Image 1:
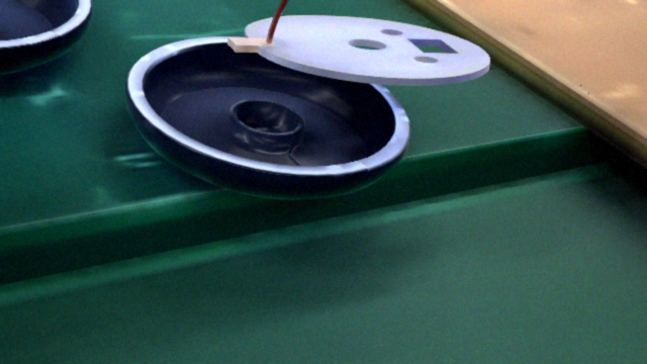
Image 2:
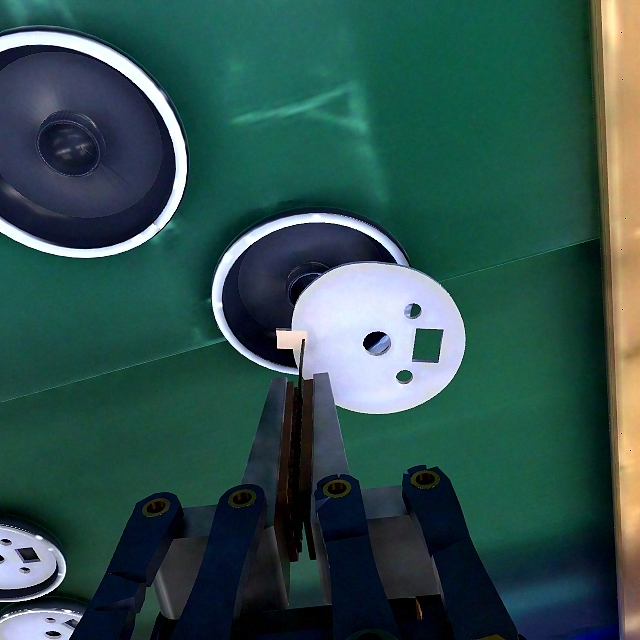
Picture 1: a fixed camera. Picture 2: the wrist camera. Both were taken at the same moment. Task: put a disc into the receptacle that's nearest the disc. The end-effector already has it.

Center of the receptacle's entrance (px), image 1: x=270, y=99
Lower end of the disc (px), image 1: x=358, y=51
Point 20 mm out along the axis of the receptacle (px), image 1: x=285, y=20
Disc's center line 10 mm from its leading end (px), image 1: x=363, y=8
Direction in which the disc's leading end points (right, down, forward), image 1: [-0.09, 0.93, 0.36]
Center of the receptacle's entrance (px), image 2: x=313, y=301
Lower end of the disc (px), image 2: x=370, y=342
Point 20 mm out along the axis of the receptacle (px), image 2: x=317, y=340
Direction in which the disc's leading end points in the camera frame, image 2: [-0.02, -0.47, 0.88]
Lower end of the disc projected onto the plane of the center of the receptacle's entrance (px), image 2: x=364, y=311
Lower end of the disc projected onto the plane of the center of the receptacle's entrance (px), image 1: x=344, y=111

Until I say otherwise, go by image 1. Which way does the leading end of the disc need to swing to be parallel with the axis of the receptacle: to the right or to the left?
Left

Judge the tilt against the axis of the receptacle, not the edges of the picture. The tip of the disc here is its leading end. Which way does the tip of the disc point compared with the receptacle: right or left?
Right

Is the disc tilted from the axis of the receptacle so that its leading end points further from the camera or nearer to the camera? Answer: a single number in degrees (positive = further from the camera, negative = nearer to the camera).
-9

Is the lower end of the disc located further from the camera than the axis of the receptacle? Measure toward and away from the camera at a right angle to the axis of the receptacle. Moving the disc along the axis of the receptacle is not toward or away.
Yes

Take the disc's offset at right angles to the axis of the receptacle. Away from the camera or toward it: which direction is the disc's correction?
Toward the camera.

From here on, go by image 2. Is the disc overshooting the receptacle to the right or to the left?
right
